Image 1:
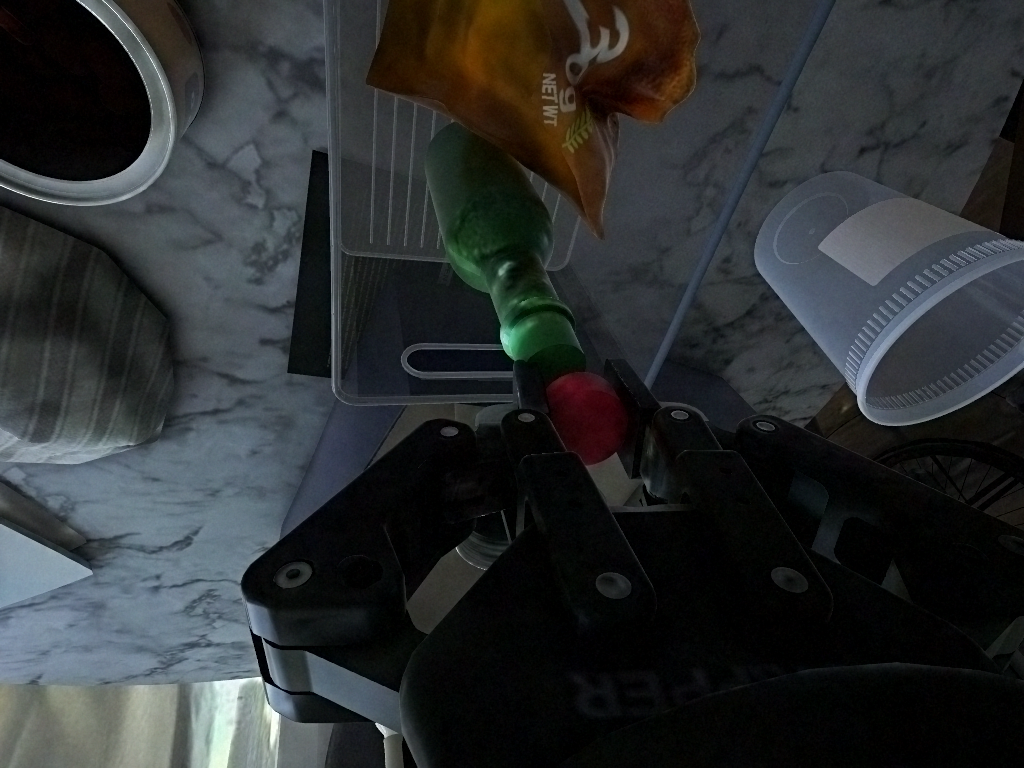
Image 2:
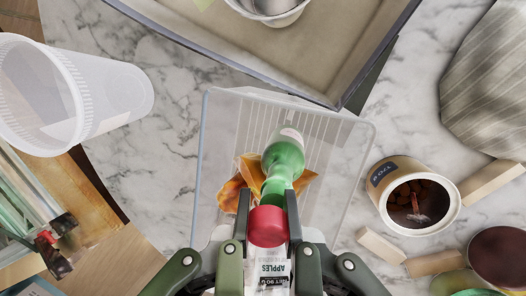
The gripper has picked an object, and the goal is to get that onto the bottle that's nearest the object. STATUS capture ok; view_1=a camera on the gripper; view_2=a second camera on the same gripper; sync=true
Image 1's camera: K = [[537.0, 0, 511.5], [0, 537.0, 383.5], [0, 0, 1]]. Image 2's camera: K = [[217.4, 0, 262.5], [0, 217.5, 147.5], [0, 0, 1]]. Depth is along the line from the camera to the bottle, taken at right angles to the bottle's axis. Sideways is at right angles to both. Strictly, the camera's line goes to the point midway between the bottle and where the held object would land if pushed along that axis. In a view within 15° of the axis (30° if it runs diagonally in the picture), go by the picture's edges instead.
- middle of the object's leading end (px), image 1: (577, 408)
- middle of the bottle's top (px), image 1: (554, 370)
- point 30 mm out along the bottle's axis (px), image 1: (584, 441)
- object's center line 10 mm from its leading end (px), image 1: (584, 424)
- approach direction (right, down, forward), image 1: [-0.22, -0.66, 0.72]
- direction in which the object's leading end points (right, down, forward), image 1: [-0.10, -0.42, 0.90]
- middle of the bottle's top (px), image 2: (274, 206)
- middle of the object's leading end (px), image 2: (267, 217)
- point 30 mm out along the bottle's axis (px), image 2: (268, 236)
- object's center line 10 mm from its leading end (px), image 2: (266, 231)
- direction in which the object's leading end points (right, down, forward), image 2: [0.03, -0.58, 0.81]
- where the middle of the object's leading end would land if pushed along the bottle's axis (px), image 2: (270, 203)
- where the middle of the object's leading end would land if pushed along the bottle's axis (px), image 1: (562, 374)
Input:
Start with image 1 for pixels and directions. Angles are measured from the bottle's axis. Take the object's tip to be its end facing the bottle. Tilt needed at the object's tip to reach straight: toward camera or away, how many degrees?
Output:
Toward, 19°
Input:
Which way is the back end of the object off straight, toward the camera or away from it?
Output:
Toward the camera, by 19°.
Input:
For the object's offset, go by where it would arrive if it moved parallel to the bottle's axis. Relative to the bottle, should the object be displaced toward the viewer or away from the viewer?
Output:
Toward the viewer
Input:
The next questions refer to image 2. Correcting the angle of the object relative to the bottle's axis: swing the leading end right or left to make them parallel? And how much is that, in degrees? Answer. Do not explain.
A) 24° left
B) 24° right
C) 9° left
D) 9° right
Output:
D
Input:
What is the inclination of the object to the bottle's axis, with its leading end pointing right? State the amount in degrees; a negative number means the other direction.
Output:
-9
